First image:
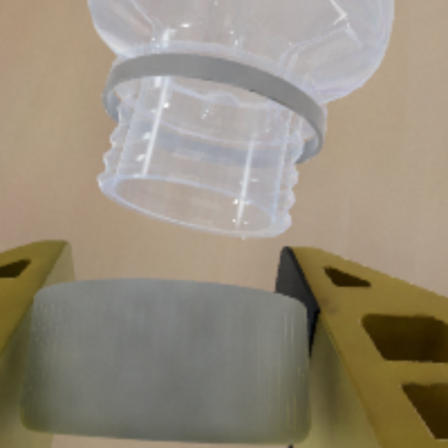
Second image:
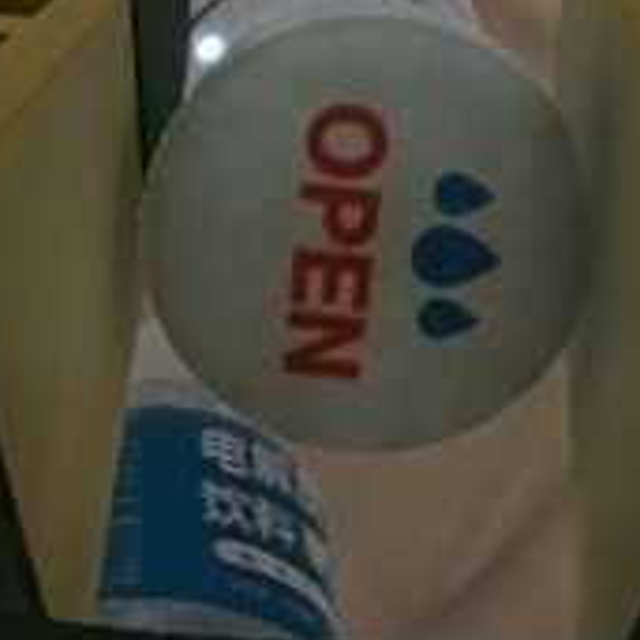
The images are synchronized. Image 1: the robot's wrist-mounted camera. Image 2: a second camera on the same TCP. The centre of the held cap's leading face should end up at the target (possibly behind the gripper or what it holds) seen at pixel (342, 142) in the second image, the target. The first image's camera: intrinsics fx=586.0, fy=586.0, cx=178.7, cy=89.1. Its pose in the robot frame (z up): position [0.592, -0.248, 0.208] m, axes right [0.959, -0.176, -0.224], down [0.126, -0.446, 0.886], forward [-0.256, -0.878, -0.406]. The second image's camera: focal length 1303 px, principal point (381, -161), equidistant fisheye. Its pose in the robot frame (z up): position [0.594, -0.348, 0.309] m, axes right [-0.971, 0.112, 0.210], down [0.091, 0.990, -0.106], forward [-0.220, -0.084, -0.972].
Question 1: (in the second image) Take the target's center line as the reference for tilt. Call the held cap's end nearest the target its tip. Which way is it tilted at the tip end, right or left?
right
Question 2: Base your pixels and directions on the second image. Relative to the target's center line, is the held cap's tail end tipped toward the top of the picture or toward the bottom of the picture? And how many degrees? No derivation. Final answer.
down, 4 degrees
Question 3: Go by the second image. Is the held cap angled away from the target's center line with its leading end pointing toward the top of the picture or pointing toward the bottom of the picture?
up
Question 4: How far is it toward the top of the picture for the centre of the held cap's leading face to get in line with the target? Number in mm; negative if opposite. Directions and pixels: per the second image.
3.5
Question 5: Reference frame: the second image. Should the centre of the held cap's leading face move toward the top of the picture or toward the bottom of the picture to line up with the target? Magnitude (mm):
up, 3.5 mm
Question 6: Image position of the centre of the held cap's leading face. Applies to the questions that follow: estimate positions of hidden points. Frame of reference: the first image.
(170, 305)
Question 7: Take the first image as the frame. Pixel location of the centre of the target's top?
(191, 210)
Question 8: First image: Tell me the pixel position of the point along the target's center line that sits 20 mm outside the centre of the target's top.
(158, 357)
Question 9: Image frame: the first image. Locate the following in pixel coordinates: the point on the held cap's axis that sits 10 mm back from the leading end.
(166, 391)
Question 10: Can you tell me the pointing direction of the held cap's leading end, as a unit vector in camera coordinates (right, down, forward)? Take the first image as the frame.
[0.04, -0.87, 0.48]
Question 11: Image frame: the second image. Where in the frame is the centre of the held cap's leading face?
(366, 203)
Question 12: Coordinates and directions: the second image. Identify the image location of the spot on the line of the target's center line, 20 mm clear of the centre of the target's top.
(388, 172)
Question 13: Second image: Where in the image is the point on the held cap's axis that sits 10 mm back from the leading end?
(368, 233)
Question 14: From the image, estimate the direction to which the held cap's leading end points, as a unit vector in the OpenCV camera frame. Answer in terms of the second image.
[-0.03, 0.04, 1.00]
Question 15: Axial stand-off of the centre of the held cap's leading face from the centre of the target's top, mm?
13.7 mm
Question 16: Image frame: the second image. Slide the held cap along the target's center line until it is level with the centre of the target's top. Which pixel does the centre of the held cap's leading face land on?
(337, 179)
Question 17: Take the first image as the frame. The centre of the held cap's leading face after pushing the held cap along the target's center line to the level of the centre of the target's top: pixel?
(192, 204)
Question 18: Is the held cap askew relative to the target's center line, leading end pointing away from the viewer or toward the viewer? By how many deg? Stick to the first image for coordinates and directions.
away, 5 degrees
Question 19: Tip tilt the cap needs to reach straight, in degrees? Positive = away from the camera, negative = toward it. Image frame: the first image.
-5°
